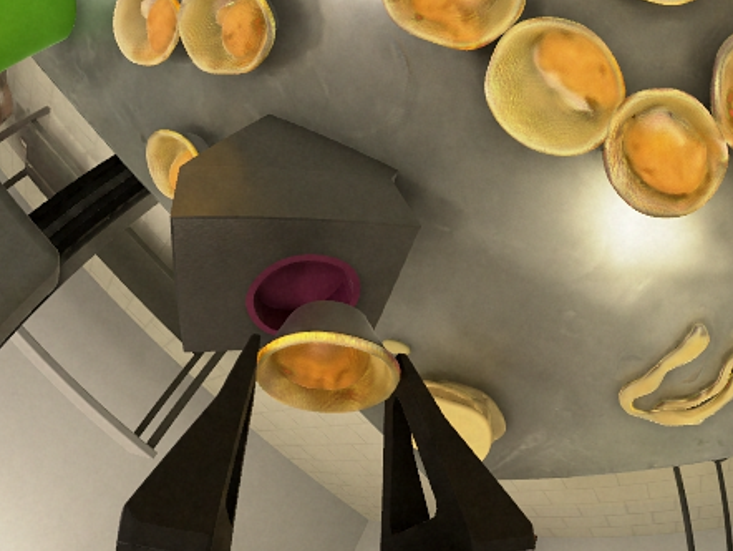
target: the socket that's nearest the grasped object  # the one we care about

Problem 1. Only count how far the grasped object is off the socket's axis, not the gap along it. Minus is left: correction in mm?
-6.7 mm

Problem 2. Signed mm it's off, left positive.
-6.7 mm

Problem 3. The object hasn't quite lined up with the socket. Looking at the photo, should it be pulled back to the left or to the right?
It should be pulled back to the left.

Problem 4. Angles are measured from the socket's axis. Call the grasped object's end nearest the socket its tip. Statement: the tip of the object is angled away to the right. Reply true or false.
true

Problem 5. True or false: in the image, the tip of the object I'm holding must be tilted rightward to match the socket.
False

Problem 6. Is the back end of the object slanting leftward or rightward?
It slants leftward.

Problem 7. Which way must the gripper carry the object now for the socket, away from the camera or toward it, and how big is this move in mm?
Away from the camera, 9.0 mm.

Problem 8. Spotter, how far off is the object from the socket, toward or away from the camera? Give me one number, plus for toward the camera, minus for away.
+9.0 mm

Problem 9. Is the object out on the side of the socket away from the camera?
No
